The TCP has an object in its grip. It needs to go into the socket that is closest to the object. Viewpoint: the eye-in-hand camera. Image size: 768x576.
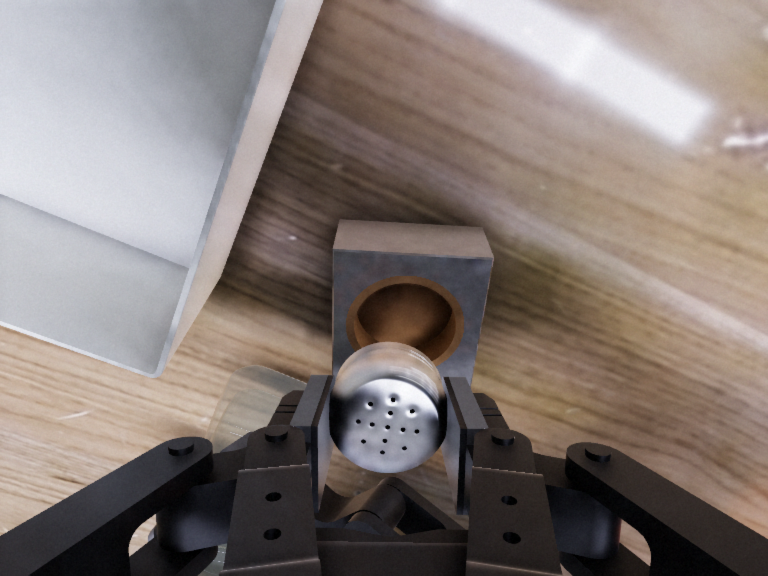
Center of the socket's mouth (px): (404, 327)
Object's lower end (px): (388, 392)
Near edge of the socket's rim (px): (404, 283)
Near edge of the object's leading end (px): (387, 341)
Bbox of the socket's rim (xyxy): [354, 283, 455, 367]
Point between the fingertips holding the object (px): (387, 414)
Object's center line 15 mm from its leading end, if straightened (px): (388, 428)
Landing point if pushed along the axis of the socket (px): (389, 341)
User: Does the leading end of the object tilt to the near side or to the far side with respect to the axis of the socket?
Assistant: Far side
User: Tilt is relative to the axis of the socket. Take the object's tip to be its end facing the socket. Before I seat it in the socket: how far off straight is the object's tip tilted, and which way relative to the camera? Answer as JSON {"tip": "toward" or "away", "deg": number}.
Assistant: {"tip": "away", "deg": 15}
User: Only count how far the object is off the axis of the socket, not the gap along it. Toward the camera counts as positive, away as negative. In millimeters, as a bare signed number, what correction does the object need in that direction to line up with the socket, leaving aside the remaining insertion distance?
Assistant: 6
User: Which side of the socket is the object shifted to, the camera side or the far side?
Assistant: The far side, 6 mm.
